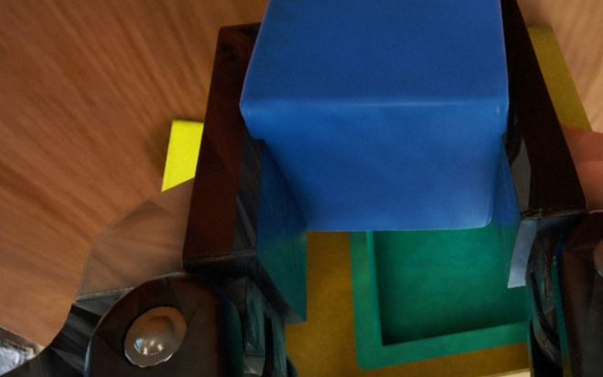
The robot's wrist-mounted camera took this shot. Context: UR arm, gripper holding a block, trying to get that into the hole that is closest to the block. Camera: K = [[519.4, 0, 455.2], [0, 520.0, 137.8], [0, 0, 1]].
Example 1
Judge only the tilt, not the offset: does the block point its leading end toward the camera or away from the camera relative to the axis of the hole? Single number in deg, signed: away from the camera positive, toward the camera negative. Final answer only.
-1.5

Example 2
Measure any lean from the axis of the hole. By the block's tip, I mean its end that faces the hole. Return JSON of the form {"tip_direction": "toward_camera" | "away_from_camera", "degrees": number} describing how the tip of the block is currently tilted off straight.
{"tip_direction": "toward_camera", "degrees": 1.5}

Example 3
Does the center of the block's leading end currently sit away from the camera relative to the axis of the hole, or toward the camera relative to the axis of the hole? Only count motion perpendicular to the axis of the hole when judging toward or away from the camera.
away

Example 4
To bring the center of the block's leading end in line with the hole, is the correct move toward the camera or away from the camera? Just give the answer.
toward

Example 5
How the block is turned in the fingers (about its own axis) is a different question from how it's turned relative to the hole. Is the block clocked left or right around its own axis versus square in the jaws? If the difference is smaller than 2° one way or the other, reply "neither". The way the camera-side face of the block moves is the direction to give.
left

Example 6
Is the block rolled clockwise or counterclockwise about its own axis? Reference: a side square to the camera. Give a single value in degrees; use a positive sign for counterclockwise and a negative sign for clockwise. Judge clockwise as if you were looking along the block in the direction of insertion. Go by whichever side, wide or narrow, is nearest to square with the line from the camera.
-9.5

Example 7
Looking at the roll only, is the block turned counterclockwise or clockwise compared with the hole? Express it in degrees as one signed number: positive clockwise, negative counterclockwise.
+8.7

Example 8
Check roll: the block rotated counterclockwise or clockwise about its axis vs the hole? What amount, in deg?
clockwise, 8.7°

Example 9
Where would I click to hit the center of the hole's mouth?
(446, 250)

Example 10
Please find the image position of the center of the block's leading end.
(400, 151)

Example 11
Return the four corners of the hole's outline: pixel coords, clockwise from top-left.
(363, 191), (505, 171), (543, 318), (374, 347)

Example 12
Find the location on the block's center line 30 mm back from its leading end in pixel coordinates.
(380, 13)

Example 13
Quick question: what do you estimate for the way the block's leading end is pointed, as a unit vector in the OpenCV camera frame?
[0.00, 0.59, 0.81]

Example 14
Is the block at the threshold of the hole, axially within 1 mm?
no

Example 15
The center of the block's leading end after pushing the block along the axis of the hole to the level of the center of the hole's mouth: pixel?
(412, 235)
